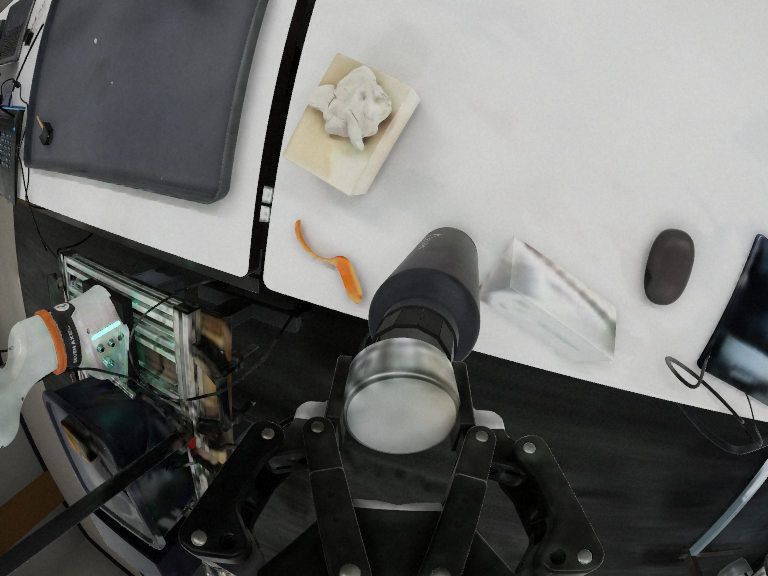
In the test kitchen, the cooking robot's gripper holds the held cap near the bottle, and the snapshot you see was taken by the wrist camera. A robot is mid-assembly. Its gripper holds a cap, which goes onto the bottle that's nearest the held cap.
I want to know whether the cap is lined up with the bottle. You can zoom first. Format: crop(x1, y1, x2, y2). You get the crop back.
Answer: crop(270, 290, 450, 470)
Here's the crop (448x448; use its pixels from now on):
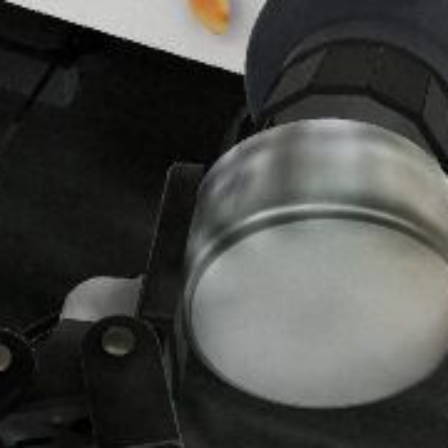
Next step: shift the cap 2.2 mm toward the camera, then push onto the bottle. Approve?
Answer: Not yet. Swing the cap's rear end 15° left and 3° toward the camera, pivoting on its leading end. Then make that move, and push it straight on.
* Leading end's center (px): (324, 230)
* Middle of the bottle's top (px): (342, 185)
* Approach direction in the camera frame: [0.24, -0.28, 0.93]
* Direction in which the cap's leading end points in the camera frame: [0.02, -0.41, 0.91]
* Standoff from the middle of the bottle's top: 14.0 mm
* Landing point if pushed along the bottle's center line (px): (339, 194)
